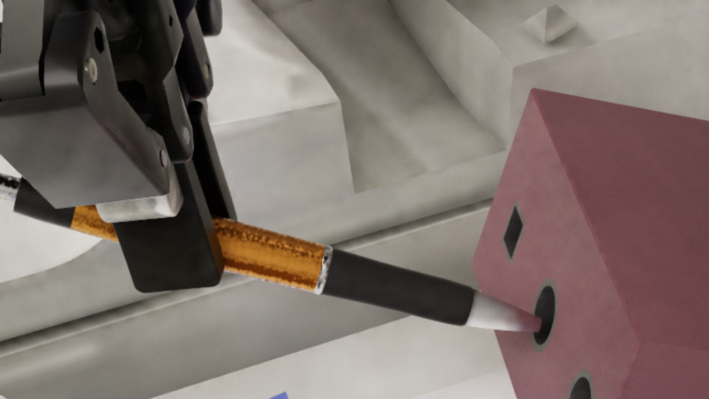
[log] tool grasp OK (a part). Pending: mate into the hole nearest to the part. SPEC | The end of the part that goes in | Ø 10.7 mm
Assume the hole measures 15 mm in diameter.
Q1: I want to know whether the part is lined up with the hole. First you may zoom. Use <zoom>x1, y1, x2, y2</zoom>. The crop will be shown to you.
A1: <zoom>370, 149, 620, 399</zoom>
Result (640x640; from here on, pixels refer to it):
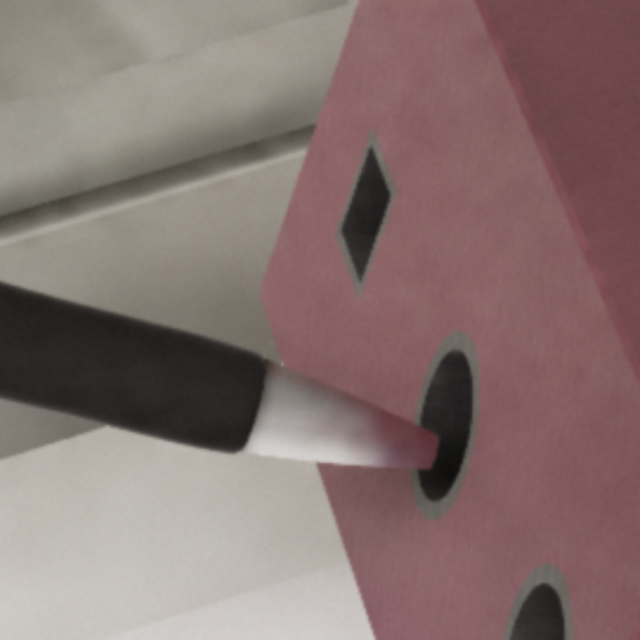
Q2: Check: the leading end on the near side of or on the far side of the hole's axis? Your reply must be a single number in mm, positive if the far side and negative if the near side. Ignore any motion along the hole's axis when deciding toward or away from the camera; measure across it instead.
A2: -9.0
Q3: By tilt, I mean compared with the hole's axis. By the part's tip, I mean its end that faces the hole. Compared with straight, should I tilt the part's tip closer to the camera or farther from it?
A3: Farther from the camera.
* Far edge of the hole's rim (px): [420, 421]
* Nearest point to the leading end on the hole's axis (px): [408, 419]
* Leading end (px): [433, 452]
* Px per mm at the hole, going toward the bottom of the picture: 10.3
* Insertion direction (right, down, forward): [0.96, 0.16, 0.25]
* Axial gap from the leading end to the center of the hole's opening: 3.8 mm
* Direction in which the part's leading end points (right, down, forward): [0.96, 0.25, 0.09]
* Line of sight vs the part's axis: 80°
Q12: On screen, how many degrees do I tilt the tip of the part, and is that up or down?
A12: 5°, up
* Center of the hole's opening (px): [444, 425]
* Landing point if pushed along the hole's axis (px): [471, 458]
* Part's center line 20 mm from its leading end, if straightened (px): [237, 420]
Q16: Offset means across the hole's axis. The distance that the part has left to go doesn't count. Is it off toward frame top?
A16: No
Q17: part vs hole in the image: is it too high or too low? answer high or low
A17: low
